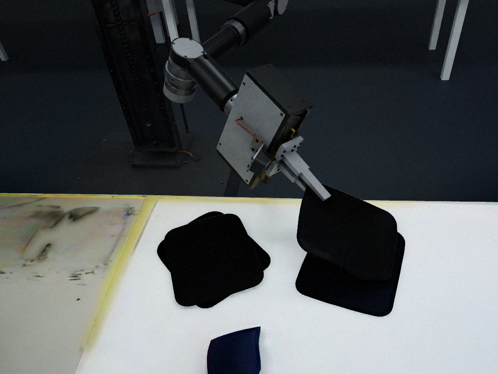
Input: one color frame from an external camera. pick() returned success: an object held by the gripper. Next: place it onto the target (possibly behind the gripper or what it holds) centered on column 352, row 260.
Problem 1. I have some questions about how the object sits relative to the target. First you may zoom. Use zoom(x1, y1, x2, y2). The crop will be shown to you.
zoom(240, 150, 460, 370)
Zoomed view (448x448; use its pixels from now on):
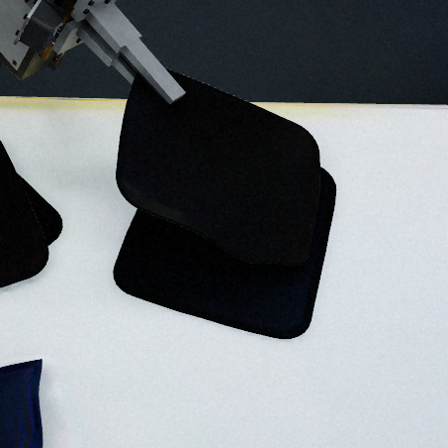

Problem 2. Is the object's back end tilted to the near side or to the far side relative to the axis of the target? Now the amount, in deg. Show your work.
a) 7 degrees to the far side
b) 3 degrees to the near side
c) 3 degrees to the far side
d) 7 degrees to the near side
Bottom at [220, 165]
10 mm back along its center line: [229, 156]
If it were straight, that would be at [221, 153]
The difference has a component of 0.7 px to the near side
At about 1.23 px/mm, that's 0.7 / 1.23 = 0.6 mm
Its back end leans asin(0.6 / 10) = 3° that way, so its bottom points to the far side
Answer: b

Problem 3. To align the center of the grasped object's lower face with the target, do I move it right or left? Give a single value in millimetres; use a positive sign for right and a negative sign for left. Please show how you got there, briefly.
Bottom at [220, 165], target at [229, 224]
Gap along the axis ≈ 33.0 mm
Pushed straight on, it lands at [217, 200]
Its miss has a component of 14.7 px left
Scale that way ≈ 1.66 px/mm
Offset = 14.7 / 1.66 = 8.9 mm
Answer: +8.9

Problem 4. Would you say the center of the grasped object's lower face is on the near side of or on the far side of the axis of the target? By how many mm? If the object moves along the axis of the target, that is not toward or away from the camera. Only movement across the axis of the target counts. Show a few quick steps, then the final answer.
Bottom at [220, 165], target at [229, 224]
Gap along the axis ≈ 33.0 mm
Pushed straight on, it lands at [217, 200]
Its miss has a component of 22.5 px to the far side
Scale that way ≈ 1.25 px/mm
Offset = 22.5 / 1.25 = 18.0 mm
Answer: Far side, 18.0 mm

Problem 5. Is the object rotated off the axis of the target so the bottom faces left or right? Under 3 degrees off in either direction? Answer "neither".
Left
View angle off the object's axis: 45 degrees
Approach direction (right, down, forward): [0.09, 0.74, 0.66]
